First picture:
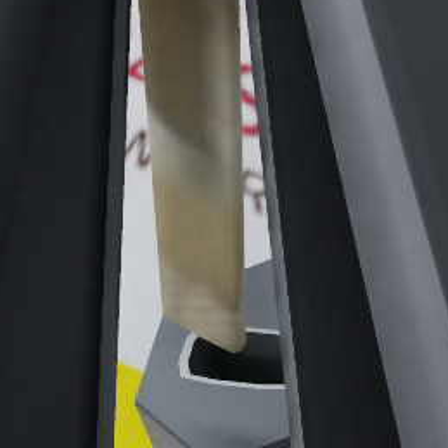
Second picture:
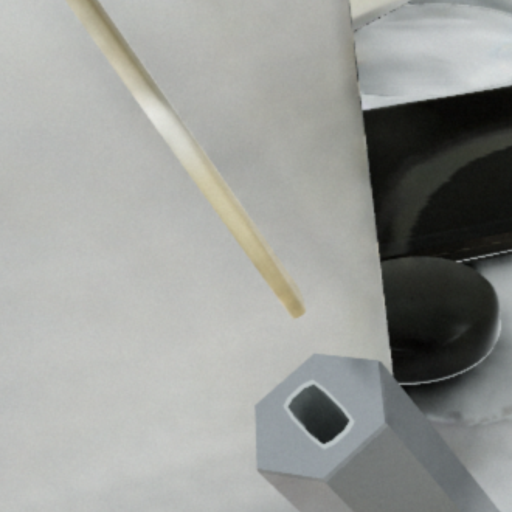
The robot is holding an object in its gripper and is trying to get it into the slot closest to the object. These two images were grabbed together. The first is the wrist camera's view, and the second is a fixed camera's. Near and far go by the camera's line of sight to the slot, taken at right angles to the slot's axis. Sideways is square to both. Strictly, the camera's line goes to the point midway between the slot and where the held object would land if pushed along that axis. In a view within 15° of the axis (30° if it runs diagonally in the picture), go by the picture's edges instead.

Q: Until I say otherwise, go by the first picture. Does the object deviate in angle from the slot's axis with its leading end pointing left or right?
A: Left

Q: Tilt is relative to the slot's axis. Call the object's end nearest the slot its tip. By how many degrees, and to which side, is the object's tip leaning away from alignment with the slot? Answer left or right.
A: 9 degrees, left

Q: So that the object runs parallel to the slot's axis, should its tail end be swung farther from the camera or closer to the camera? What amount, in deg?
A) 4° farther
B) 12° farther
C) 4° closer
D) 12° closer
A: B

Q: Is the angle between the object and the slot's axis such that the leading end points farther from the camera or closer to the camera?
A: Farther

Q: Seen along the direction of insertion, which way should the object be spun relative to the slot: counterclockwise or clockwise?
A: It should be spun counterclockwise.

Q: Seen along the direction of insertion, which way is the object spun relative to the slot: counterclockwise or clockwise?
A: It's spun clockwise.

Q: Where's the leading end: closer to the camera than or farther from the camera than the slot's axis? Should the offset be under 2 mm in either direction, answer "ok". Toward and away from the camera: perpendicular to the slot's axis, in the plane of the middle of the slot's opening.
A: Closer

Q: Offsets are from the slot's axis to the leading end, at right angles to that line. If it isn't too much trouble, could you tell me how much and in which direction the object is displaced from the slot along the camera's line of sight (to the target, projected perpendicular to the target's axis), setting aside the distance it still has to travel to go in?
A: 6 mm toward the camera
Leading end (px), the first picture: [203, 324]
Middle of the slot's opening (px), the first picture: [245, 356]
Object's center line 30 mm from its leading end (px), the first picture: [191, 73]
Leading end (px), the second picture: [295, 302]
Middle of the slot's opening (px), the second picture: [318, 413]
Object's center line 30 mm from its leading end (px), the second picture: [121, 55]
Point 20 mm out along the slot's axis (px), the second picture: [220, 306]
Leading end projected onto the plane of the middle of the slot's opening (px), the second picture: [351, 370]
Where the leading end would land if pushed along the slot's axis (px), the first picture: [244, 431]

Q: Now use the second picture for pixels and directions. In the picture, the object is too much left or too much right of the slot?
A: Too much right

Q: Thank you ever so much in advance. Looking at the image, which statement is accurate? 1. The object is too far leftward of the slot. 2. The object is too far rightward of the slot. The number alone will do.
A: 2

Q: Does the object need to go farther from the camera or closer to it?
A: Closer to the camera, by 2 mm.
